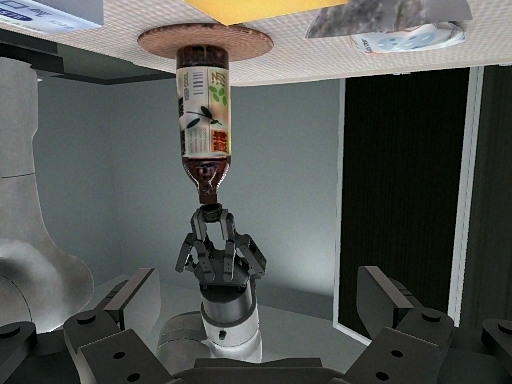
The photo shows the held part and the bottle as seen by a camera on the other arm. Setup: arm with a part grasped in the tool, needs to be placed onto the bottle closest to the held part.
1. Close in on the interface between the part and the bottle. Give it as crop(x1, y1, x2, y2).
crop(150, 170, 250, 270)
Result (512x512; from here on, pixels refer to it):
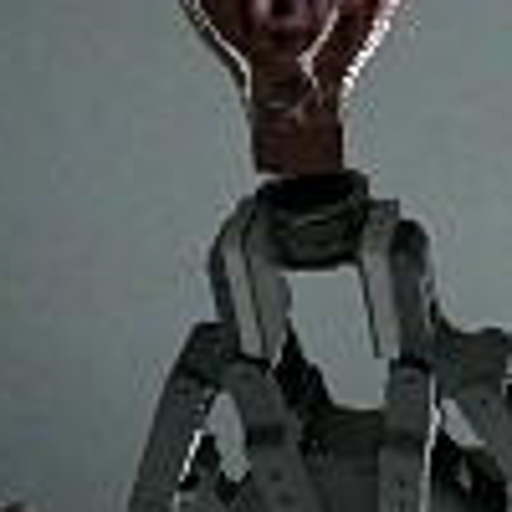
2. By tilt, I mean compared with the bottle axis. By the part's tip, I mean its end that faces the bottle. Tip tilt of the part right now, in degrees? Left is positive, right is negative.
+5°
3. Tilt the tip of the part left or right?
Right
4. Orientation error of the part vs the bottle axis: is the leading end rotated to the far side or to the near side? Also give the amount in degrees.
near side, 12°
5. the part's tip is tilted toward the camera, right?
yes
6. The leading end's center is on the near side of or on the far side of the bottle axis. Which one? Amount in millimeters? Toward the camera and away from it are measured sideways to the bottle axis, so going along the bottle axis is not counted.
Can't tell exactly from this view: probably between 21.0 mm to the near side and 7.0 mm to the far side. A closer look or another angle would help.
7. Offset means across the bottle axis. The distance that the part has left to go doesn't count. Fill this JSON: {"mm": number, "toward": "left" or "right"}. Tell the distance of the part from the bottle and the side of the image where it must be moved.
{"mm": 3.2, "toward": "left"}
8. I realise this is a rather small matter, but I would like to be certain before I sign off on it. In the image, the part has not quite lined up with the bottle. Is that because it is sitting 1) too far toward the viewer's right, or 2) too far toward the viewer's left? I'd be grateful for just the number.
1
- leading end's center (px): (311, 190)
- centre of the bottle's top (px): (298, 166)
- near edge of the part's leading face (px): (314, 215)
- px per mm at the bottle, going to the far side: 0.8
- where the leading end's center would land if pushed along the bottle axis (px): (310, 165)
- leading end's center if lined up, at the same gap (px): (299, 191)
